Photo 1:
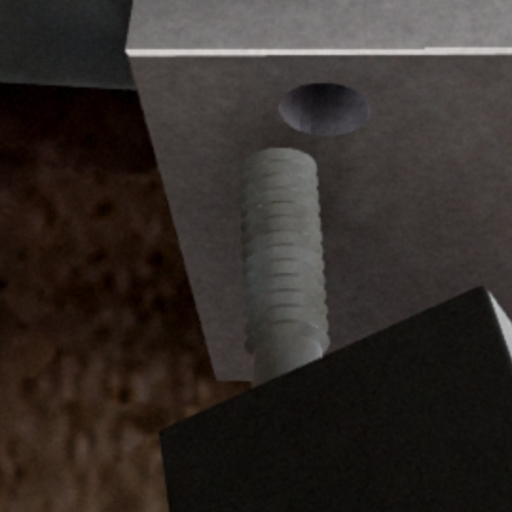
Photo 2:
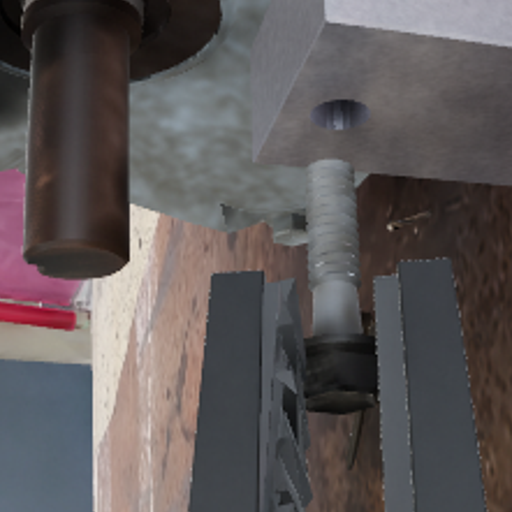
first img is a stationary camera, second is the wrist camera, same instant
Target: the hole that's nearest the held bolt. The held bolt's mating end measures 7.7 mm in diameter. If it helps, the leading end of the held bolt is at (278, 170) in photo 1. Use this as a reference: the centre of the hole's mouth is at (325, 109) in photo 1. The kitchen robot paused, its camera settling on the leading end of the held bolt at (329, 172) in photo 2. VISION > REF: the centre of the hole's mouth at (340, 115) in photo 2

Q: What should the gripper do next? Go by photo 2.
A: Swing the held bolt's back end 6° away from the camera, pivoting on its leading end. Shift the held bolt 0.002 m right and 0.004 m towards the camera. Then slide it straight in.
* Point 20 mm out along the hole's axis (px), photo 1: (316, 283)
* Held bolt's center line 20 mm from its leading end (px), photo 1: (287, 352)
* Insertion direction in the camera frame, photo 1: [0.02, -0.78, 0.63]
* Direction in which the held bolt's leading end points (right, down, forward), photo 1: [-0.08, -0.75, 0.66]
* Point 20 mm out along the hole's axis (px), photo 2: (346, 235)
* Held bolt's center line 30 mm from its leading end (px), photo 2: (338, 354)
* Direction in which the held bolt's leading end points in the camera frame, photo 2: [-0.01, -0.85, 0.53]
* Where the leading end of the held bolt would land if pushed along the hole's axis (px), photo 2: (327, 127)
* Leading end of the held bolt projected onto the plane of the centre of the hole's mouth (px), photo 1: (282, 105)
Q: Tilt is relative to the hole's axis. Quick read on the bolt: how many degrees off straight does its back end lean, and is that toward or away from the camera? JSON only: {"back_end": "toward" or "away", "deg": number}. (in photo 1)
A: {"back_end": "toward", "deg": 3}
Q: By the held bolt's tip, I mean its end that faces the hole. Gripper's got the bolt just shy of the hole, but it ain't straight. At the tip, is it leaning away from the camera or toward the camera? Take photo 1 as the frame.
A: Away
